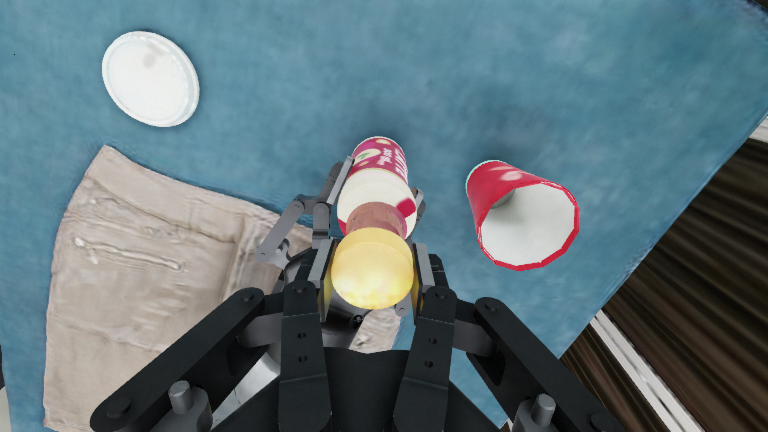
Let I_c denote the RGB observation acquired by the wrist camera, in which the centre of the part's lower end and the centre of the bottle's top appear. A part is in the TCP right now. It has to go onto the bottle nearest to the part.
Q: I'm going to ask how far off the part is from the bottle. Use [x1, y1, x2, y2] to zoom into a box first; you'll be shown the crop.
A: [310, 150, 450, 290]
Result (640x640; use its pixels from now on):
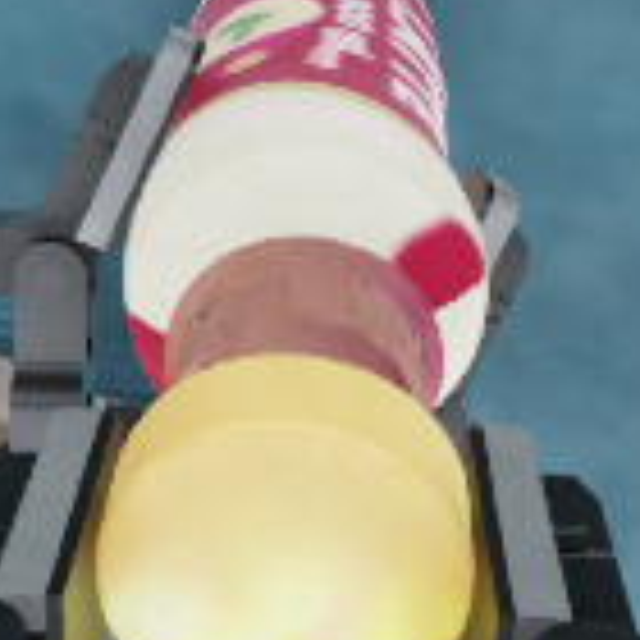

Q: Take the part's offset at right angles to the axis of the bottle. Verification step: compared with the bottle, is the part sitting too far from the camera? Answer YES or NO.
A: NO

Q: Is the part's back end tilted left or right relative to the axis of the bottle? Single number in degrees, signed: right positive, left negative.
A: 0

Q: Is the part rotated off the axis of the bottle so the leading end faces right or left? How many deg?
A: 0°
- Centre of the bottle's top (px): [300, 426]
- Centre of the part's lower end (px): [294, 496]
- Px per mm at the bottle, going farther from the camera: 6.8
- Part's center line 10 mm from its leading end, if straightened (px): [291, 547]
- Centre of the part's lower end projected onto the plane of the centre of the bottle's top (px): [301, 374]
